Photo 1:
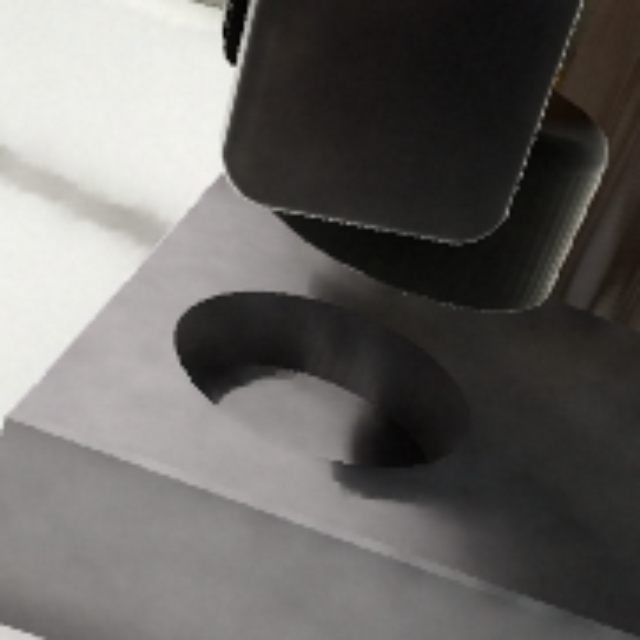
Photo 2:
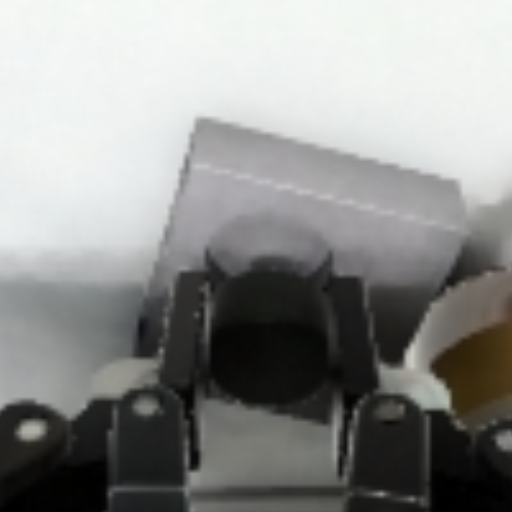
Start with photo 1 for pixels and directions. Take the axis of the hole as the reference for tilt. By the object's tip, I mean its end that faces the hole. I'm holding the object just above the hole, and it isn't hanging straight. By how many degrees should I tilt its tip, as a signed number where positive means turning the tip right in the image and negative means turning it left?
1.8°
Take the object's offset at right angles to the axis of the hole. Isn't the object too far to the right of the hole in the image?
Yes
